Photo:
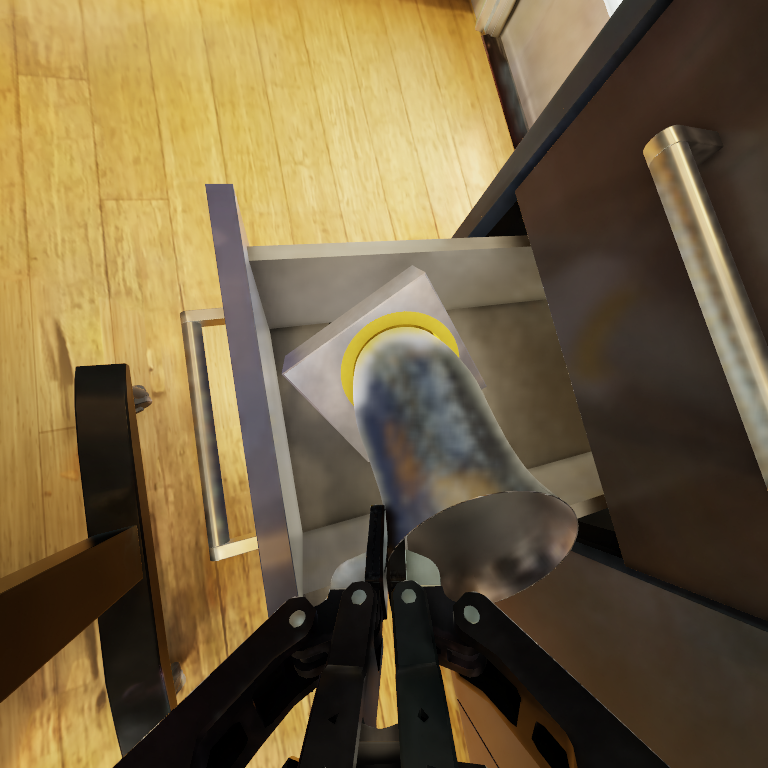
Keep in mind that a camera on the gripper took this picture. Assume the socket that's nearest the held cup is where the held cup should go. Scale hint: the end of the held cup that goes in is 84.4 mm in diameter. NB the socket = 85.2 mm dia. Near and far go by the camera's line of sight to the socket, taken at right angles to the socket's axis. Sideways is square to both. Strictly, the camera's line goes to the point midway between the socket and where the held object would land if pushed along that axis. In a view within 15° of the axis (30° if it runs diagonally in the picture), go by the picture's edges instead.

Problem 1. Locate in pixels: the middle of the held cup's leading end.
(401, 371)
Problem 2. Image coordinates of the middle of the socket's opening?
(401, 371)
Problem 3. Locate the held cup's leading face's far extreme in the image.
(420, 404)
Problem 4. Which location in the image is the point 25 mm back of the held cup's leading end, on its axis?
(408, 387)
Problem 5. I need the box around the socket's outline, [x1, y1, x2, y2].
[353, 324, 448, 412]
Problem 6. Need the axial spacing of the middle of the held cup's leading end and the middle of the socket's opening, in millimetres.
13.6
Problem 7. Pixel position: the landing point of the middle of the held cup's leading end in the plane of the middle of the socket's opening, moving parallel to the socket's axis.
(398, 364)
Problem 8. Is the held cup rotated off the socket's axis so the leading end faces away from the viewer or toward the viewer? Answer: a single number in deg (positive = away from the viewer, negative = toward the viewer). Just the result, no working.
-1
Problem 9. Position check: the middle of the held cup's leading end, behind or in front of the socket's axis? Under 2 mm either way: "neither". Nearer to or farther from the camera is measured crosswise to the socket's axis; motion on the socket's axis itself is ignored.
In front
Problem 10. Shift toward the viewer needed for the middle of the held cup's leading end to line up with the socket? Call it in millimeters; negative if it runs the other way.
-7.6
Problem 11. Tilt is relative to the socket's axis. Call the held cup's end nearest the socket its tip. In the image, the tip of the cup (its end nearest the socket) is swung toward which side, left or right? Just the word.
right
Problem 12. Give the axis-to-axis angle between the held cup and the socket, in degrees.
3
